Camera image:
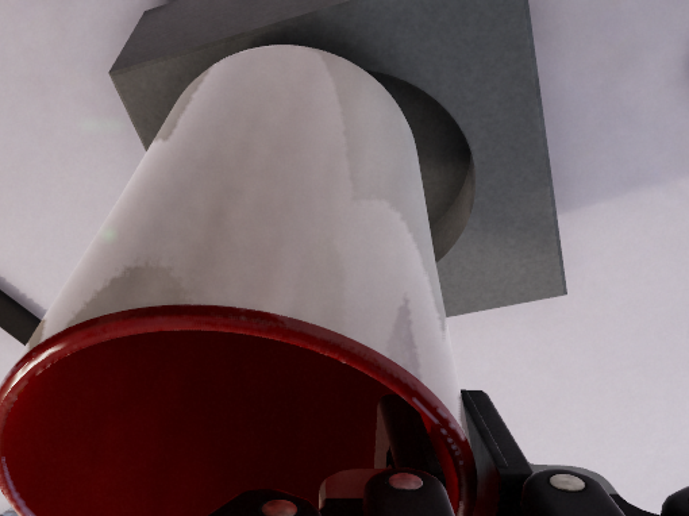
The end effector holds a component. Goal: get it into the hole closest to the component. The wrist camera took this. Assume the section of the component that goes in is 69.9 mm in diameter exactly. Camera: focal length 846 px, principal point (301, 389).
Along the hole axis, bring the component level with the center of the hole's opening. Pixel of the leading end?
(293, 148)
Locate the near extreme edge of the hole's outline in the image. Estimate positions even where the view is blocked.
(367, 70)
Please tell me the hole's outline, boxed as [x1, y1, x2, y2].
[223, 69, 474, 292]
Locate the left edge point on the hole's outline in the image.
(223, 175)
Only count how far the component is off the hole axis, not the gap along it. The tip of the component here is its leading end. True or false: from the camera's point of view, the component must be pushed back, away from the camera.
True
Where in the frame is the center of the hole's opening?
(348, 192)
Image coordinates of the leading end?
(290, 164)
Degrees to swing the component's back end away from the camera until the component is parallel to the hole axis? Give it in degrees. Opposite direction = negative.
-2.9
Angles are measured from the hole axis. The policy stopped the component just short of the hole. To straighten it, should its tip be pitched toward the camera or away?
Its tip should be pitched away from the camera.
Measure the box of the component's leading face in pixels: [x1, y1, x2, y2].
[167, 42, 415, 263]
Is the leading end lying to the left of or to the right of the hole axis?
Left
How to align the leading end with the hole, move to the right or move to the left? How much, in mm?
16.5 mm right
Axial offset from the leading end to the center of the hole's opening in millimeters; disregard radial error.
8.9 mm
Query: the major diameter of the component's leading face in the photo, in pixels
250
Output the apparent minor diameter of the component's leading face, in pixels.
218
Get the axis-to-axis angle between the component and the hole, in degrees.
2.9
